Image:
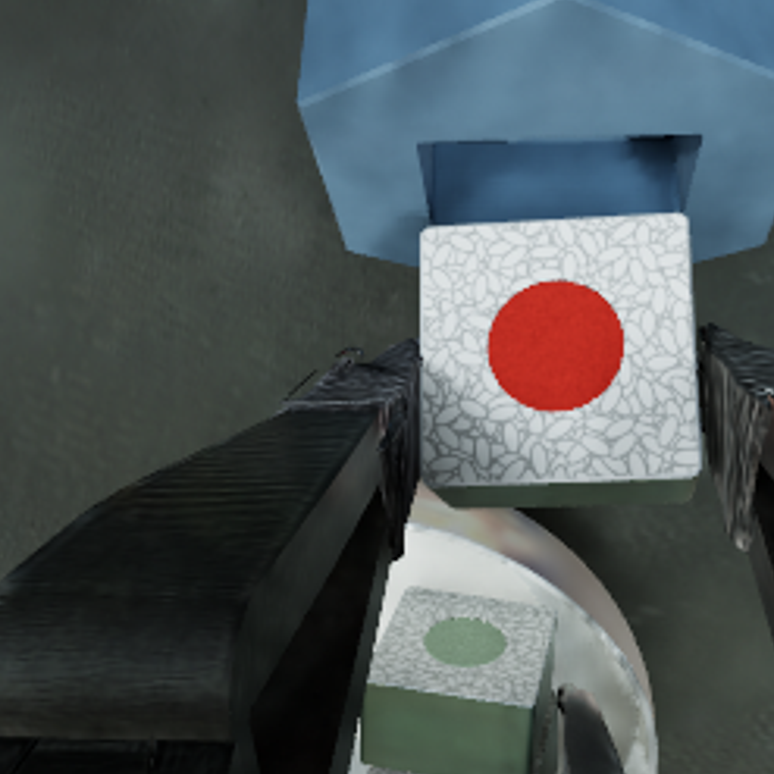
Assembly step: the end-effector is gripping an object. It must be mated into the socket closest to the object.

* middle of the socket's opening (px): [557, 184]
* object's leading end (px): [557, 248]
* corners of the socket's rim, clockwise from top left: [415, 139], [703, 134], [681, 223], [431, 227]
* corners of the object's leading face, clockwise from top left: [418, 224], [688, 210], [681, 269], [445, 279]
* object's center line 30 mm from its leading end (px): [560, 446]
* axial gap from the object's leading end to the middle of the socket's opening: 8.0 mm
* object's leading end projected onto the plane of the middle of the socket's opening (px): [556, 202]
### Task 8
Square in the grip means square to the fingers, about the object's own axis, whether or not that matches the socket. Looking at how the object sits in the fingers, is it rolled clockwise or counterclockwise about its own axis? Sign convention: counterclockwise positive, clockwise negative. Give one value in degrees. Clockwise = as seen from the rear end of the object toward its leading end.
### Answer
6
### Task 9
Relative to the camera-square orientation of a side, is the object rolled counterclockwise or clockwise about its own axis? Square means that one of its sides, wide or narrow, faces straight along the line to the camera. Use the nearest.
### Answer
counterclockwise
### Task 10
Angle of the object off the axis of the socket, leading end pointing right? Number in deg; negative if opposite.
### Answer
1
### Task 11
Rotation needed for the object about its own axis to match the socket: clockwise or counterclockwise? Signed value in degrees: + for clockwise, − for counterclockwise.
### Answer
5
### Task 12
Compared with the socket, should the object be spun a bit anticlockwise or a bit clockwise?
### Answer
clockwise
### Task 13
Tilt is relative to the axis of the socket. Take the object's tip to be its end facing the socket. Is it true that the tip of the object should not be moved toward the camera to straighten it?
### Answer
Yes
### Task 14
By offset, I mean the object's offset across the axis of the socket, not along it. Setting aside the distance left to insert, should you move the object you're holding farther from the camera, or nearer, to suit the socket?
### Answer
Nearer
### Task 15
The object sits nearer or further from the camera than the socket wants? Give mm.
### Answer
Further, 5.2 mm.
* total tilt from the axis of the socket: 6 degrees
